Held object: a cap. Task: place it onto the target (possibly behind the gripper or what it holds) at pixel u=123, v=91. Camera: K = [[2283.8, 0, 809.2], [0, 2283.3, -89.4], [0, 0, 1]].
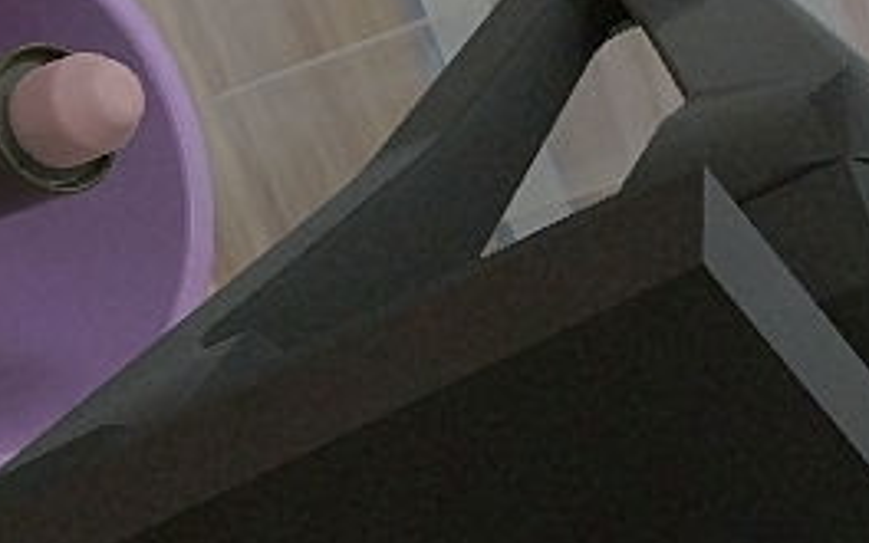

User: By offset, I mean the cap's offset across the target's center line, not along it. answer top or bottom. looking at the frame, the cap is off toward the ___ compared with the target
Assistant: bottom
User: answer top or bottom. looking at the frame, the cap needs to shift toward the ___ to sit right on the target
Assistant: top
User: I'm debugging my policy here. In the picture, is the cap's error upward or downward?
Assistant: Downward
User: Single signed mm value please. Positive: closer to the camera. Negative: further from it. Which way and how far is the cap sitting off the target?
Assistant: -1.3
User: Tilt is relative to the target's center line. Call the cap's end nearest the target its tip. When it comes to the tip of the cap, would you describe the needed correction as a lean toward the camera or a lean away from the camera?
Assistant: Away
